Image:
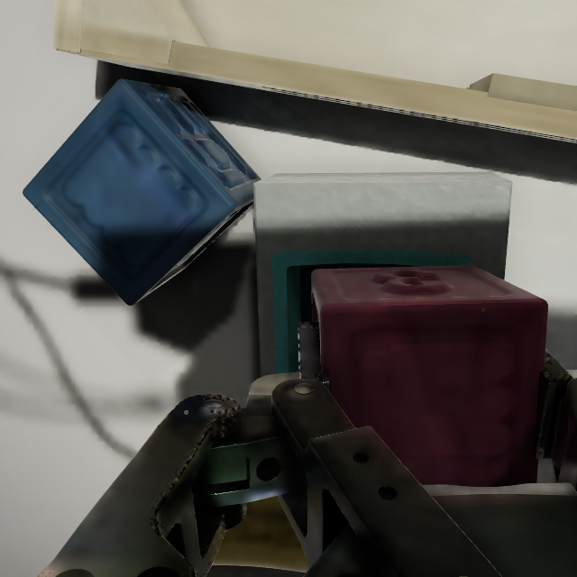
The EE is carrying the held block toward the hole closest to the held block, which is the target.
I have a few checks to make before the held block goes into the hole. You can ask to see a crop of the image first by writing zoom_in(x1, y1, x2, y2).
zoom_in(217, 110, 577, 470)
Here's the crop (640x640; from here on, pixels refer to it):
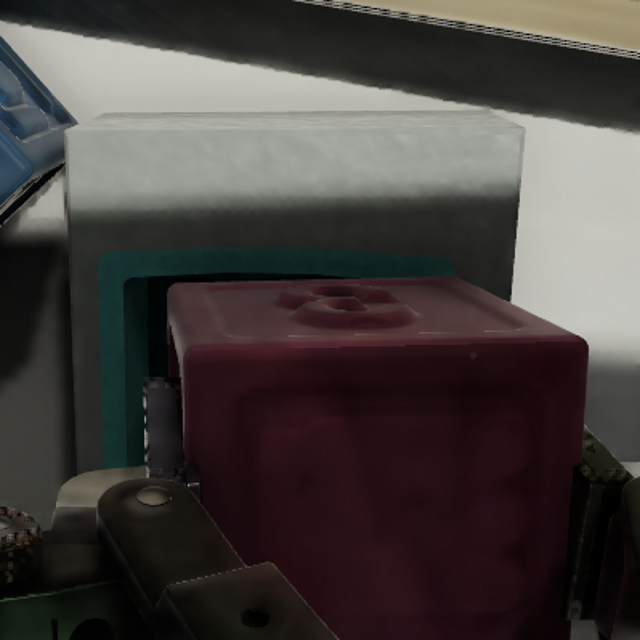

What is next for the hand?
Swing the held block's back end 10° left and 5° farther from the camera, pivoting on its leading end. Shift the held block 8.2 mm left and 4.4 mm farther from the camera. Then push it straight in.
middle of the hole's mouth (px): (268, 418)
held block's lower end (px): (311, 419)
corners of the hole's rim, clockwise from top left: (122, 270), (426, 276), (408, 560), (128, 542)
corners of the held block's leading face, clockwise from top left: (166, 282), (459, 274), (448, 549), (171, 555)
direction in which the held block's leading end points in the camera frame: [0.00, -0.19, 0.98]
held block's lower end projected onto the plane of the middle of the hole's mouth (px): (311, 399)
